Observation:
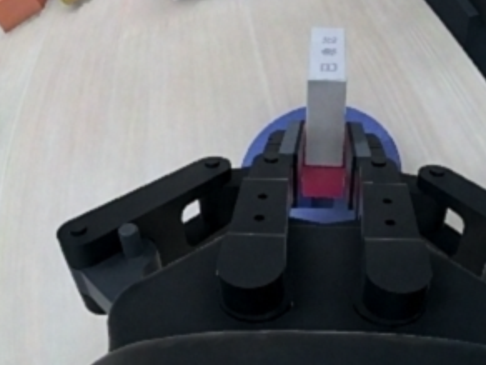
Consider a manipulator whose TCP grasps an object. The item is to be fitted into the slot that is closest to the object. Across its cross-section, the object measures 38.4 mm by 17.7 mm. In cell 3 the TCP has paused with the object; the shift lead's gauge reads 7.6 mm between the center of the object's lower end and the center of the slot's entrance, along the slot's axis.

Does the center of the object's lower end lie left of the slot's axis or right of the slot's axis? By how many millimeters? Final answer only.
4 mm right
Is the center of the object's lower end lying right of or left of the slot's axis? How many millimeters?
4 mm right
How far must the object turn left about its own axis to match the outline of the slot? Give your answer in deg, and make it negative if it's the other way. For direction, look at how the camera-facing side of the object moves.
4
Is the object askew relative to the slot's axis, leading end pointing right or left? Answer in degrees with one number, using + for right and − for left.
-13
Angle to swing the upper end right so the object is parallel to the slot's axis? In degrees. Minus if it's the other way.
-13
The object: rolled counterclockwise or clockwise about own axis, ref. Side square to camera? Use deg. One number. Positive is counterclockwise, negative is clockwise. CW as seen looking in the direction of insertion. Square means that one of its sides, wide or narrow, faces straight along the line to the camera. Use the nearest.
0
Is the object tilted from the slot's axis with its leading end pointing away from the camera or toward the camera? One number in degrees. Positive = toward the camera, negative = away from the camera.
8
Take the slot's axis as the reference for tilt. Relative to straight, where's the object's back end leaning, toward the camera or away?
It's leaning away from the camera.
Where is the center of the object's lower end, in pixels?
(323, 163)
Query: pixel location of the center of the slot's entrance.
(317, 171)
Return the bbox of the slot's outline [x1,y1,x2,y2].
[294, 137, 338, 208]
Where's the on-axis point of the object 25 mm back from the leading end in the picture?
(324, 128)
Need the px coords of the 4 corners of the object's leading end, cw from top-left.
(307, 133), (341, 134), (342, 198), (302, 196)
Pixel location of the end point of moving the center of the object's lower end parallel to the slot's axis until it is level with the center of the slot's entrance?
(326, 170)
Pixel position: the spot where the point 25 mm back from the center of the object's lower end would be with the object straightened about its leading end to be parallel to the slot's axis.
(314, 137)
